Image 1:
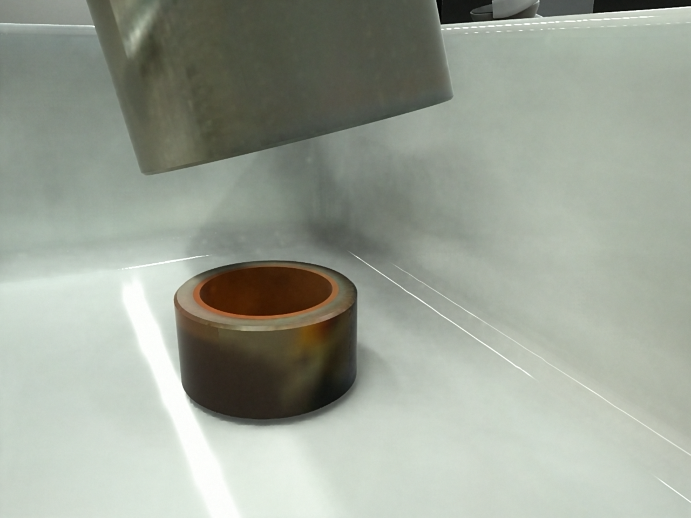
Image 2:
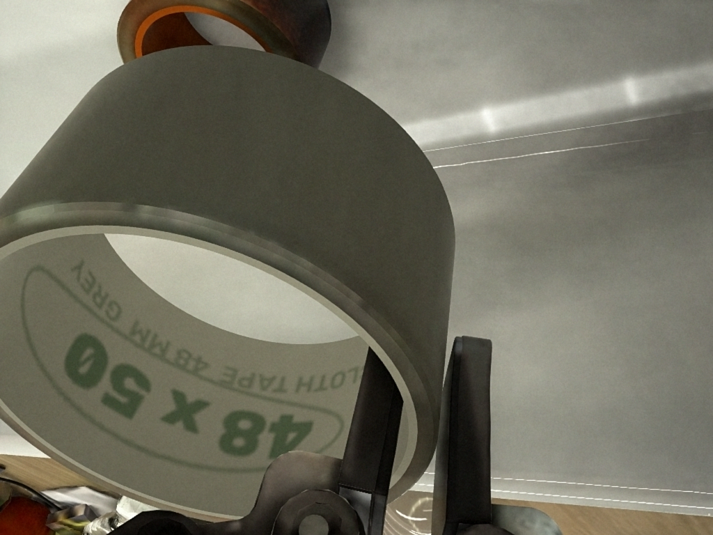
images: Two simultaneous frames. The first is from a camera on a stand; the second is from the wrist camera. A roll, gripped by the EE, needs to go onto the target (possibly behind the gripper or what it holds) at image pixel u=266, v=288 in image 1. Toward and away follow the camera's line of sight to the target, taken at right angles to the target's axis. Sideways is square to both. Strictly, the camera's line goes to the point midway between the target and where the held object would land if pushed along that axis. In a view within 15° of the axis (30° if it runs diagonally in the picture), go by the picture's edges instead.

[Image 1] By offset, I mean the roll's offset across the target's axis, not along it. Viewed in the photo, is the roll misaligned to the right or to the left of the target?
Right

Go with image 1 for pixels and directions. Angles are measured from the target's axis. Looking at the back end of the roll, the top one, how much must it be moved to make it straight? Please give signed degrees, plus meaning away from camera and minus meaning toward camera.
-6°

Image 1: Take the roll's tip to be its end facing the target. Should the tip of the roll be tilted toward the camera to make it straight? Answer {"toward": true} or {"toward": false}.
{"toward": false}

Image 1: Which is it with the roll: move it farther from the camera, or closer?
Move it closer to the camera, 21.7 mm.

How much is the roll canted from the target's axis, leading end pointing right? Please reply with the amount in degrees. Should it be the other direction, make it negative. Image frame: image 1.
13

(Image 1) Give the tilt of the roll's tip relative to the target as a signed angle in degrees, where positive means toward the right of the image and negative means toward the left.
+13°
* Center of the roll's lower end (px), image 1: (300, 135)
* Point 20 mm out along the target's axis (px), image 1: (262, 214)
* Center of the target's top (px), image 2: (210, 71)
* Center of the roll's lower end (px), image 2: (258, 227)
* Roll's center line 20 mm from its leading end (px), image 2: (233, 290)
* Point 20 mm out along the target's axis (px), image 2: (180, 131)
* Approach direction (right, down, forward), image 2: [0.23, -0.82, 0.53]
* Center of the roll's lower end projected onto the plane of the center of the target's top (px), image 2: (303, 109)
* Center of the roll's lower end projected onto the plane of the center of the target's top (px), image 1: (303, 260)
